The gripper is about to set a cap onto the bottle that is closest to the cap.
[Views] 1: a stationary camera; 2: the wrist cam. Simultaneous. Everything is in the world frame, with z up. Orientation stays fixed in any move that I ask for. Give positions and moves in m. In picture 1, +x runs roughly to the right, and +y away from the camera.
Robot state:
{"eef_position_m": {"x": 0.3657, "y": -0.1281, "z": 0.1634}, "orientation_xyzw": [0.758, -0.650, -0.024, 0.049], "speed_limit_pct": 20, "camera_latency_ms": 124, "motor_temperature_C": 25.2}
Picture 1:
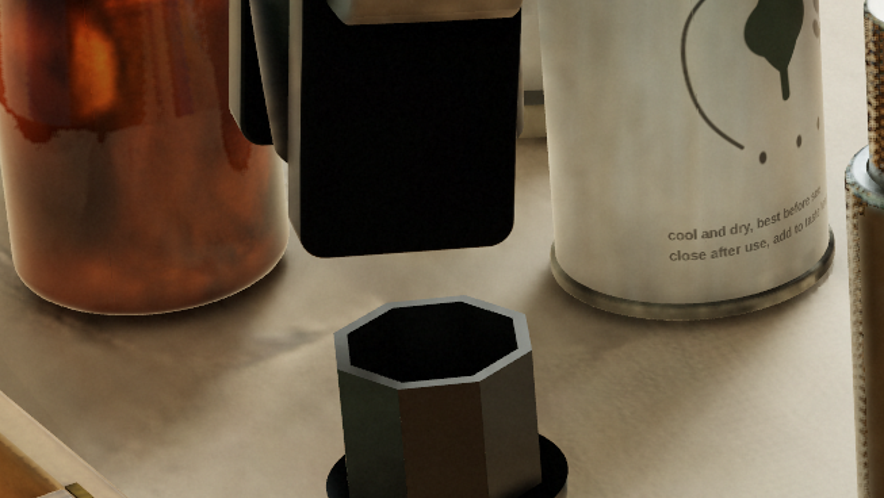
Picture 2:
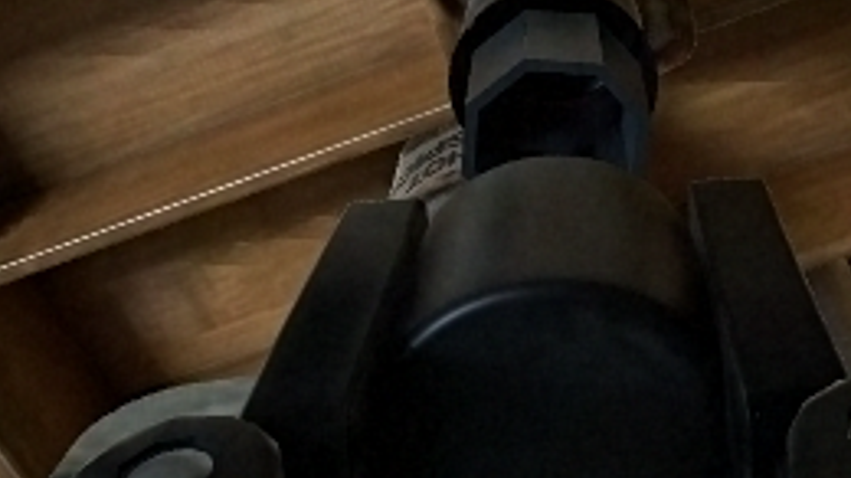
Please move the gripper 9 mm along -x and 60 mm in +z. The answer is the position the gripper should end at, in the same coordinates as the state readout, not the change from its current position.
{"x": 0.3567, "y": -0.1281, "z": 0.2234}
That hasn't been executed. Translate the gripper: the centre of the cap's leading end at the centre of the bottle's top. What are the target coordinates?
{"x": 0.3673, "y": -0.1280, "z": 0.1390}
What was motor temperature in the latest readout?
25.2 C
